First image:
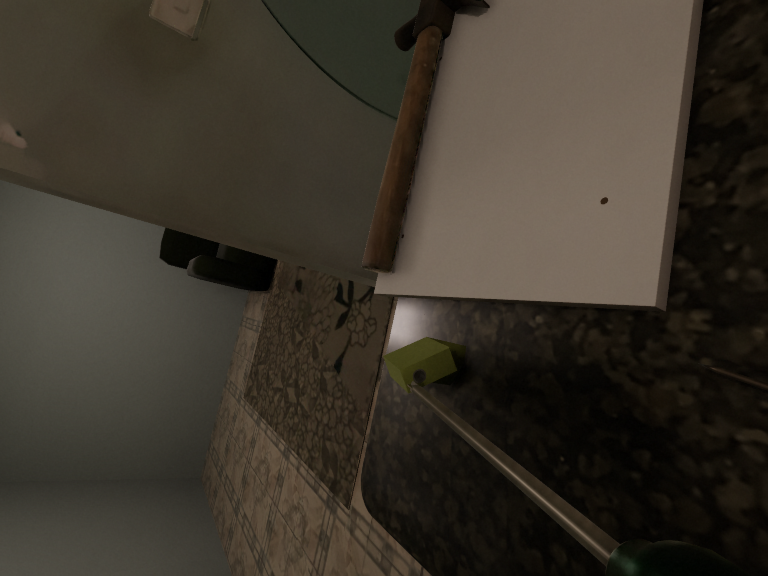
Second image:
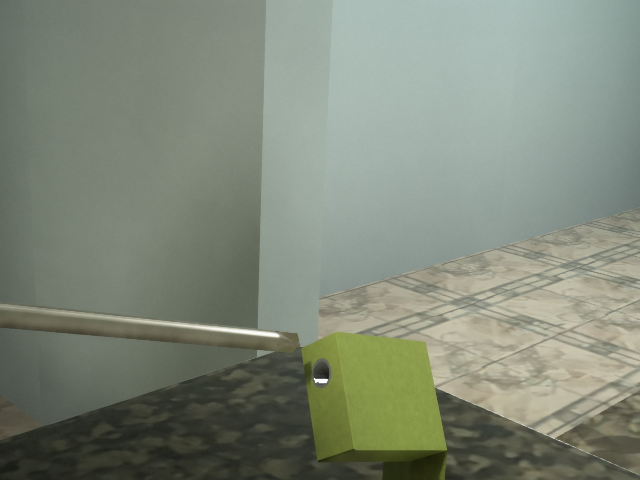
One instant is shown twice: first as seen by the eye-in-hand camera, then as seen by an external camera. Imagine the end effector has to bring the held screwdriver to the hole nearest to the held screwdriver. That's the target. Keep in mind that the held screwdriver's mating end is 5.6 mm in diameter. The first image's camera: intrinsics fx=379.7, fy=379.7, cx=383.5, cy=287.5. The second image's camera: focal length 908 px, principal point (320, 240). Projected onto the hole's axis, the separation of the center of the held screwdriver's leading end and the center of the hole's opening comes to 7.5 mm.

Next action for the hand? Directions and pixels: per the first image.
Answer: Move the held screwdriver 8 mm to the right and 3 mm toward the top of the picture. Then guide it straight in.
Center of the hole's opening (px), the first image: (419, 376)
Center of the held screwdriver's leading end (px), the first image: (411, 385)
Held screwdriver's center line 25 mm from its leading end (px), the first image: (427, 399)
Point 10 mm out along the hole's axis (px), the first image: (425, 380)
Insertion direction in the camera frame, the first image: [-0.26, -0.04, 0.96]
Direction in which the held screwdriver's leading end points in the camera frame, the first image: [-0.26, -0.03, 0.96]
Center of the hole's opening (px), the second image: (321, 373)
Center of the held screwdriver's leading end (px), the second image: (297, 343)
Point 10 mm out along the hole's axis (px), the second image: (294, 371)
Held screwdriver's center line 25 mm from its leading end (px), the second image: (225, 336)
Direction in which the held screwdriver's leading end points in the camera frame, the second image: [0.74, 0.15, 0.66]
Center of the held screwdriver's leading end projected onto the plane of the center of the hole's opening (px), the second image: (317, 345)
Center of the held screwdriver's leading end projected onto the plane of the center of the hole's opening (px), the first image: (406, 381)
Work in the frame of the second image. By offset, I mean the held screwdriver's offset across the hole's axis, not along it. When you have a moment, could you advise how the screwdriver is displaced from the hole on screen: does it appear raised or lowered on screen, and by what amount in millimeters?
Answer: Raised, 8 mm
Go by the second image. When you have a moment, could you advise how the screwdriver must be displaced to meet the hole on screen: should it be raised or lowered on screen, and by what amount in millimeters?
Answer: Lowered, 8 mm
